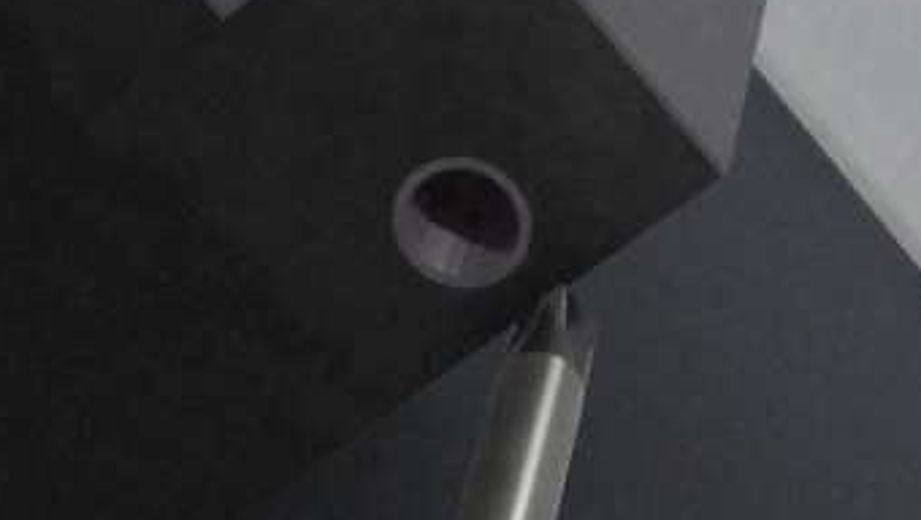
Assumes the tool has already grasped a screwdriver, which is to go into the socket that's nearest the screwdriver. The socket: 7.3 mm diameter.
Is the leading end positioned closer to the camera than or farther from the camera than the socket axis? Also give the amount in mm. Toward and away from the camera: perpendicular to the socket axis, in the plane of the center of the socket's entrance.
1.6 mm farther
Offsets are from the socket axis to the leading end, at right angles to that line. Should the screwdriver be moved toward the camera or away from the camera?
toward the camera
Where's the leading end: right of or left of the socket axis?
Right
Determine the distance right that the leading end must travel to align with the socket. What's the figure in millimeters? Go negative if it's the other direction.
-7.4
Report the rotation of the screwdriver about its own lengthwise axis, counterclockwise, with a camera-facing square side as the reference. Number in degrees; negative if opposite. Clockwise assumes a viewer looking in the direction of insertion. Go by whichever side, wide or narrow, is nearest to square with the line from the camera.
-29
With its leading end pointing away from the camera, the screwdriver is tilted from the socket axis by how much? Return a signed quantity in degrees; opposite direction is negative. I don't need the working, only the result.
-1
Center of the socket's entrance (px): (462, 222)
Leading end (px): (563, 294)
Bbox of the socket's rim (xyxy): [404, 168, 519, 276]
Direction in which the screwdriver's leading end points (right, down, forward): [0.09, -0.54, 0.84]
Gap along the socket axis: 1.5 mm
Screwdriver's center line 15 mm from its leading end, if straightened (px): (531, 401)
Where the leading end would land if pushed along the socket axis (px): (567, 283)
